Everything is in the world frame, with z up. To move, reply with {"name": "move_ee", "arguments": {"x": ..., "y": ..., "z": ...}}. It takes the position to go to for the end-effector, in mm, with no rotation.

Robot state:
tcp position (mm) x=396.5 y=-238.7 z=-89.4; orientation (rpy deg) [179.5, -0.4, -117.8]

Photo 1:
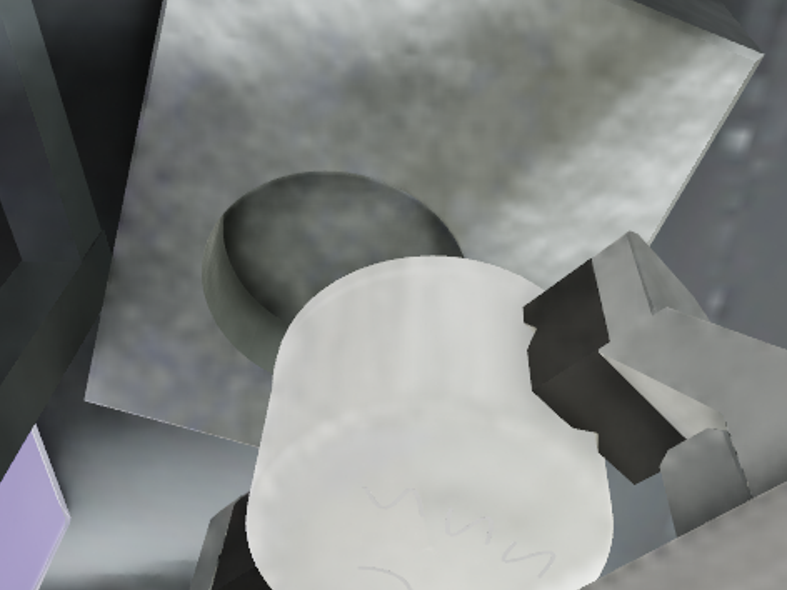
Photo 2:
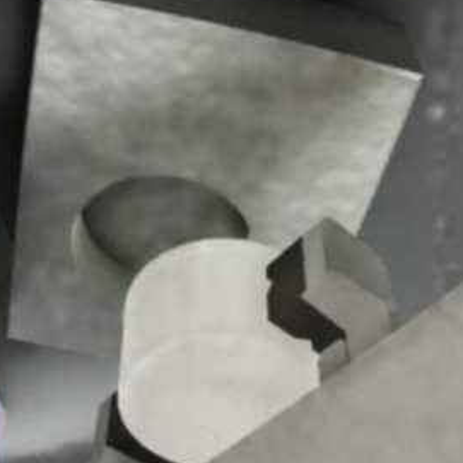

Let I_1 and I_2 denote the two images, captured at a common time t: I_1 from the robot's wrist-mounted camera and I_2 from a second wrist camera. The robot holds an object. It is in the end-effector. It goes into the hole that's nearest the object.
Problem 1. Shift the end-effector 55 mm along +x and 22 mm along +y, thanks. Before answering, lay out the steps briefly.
Now at x=396.5 y=-238.7 z=-89.4
Move by x=55.0 y=22.0 z=0.0
x: 396.5 + 55.0 = 451.5
y: -238.7 + 22.0 = -216.7
z: -89.4 + 0.0 = -89.4
Answer: {"name": "move_ee", "arguments": {"x": 451.5, "y": -216.7, "z": -89.4}}
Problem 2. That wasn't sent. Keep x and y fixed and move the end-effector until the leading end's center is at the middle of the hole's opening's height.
{"name": "move_ee", "arguments": {"x": 396.5, "y": -238.7, "z": -124.4}}
